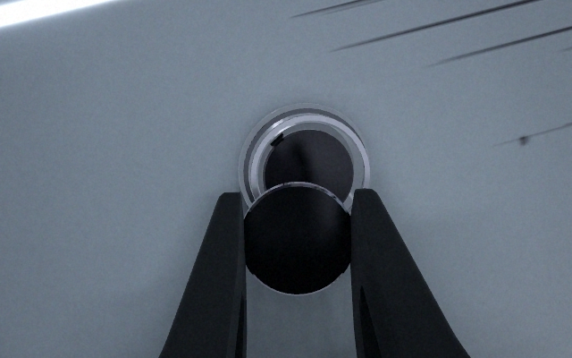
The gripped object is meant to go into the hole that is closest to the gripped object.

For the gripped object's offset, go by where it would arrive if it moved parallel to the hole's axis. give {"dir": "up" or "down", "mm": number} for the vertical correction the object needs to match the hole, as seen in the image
{"dir": "up", "mm": 7}

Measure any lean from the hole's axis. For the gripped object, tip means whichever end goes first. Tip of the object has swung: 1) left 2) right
2

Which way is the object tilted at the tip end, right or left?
Right

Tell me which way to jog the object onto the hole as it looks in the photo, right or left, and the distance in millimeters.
Right, 6 millimeters

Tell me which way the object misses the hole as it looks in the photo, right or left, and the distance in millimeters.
Left, 6 millimeters
